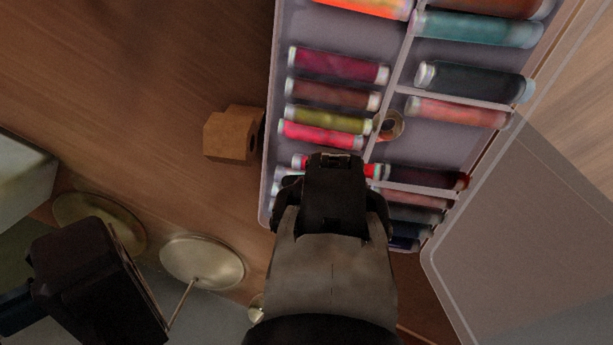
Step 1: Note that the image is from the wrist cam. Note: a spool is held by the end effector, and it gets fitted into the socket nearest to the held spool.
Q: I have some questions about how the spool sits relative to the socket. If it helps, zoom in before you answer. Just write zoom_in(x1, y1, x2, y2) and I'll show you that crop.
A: zoom_in(220, 120, 330, 230)
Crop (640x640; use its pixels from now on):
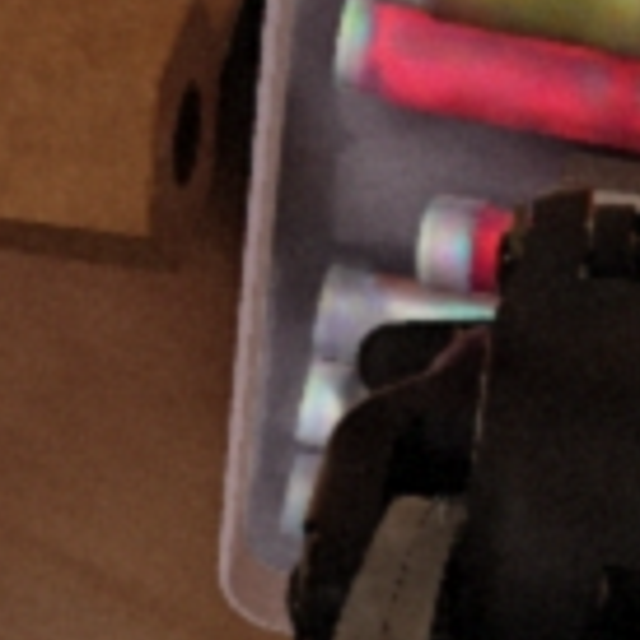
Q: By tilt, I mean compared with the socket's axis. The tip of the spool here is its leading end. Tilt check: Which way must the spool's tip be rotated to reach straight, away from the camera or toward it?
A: The tip must be rotated 11° toward the camera.
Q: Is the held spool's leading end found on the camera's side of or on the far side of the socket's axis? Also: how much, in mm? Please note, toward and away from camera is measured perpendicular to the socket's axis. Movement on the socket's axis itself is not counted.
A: Can't tell exactly from this view: probably between 2.0 mm to the camera's side and 10.0 mm to the far side. I'd look again from closer, or from another side.
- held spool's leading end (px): (431, 243)
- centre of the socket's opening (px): (187, 134)
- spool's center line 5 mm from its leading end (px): (470, 247)
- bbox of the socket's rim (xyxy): [173, 80, 201, 188]
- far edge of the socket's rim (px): (199, 137)
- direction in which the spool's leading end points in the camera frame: [-0.97, -0.13, 0.20]
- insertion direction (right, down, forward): [-0.99, -0.14, 0.00]
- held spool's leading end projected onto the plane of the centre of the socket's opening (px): (178, 208)
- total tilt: 11 degrees
